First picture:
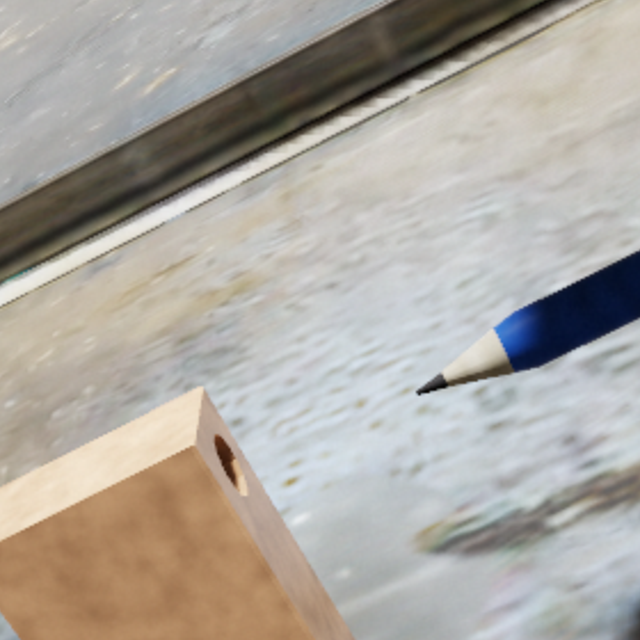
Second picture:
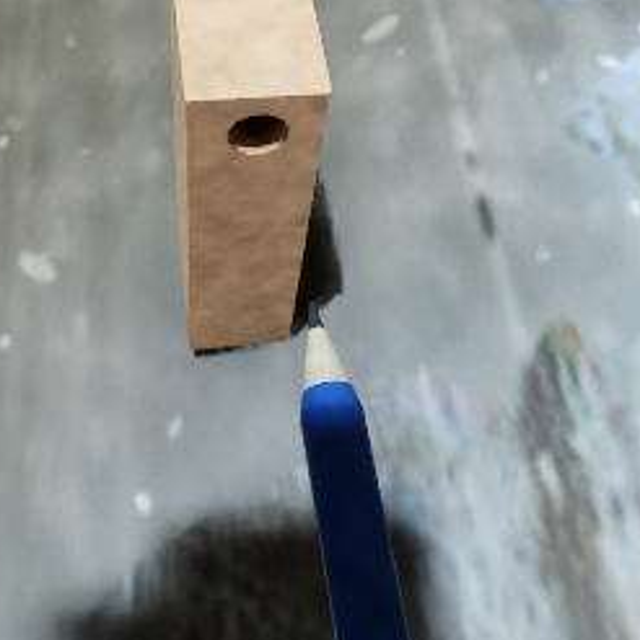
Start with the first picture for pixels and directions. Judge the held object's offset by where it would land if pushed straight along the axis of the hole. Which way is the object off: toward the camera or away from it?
Away from the camera, 5.1 mm.
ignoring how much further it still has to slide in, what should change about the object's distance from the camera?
make it closer
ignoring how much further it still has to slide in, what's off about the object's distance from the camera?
it's too far
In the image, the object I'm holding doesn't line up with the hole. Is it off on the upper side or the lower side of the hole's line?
lower
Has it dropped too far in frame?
Yes
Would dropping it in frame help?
No
